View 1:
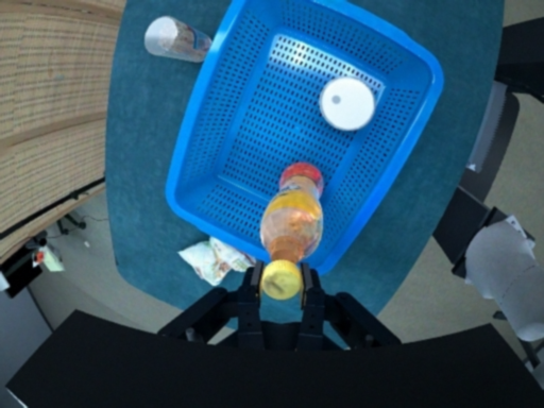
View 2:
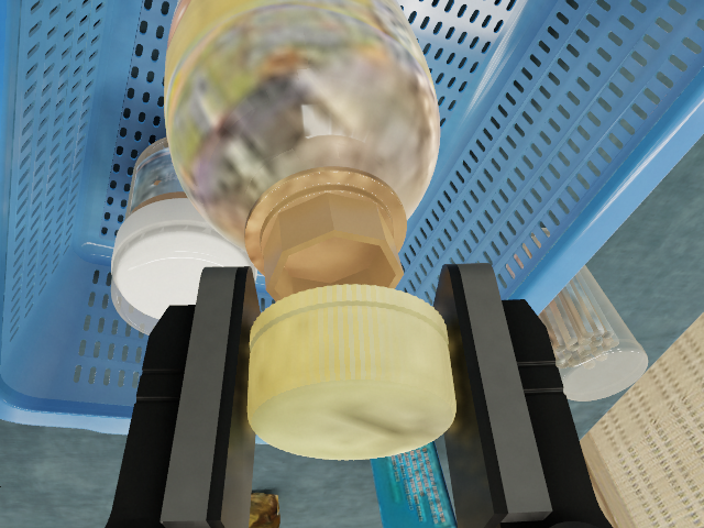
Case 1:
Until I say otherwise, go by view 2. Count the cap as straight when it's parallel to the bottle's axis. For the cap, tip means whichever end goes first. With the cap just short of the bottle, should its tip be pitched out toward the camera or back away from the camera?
Back away from the camera
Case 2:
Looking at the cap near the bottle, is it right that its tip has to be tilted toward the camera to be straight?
No
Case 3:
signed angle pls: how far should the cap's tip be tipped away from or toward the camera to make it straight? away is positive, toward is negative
+7°
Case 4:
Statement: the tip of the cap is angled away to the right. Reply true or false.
true
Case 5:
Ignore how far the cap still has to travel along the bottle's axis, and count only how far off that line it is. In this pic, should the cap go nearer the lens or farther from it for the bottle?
Farther
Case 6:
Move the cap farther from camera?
Yes
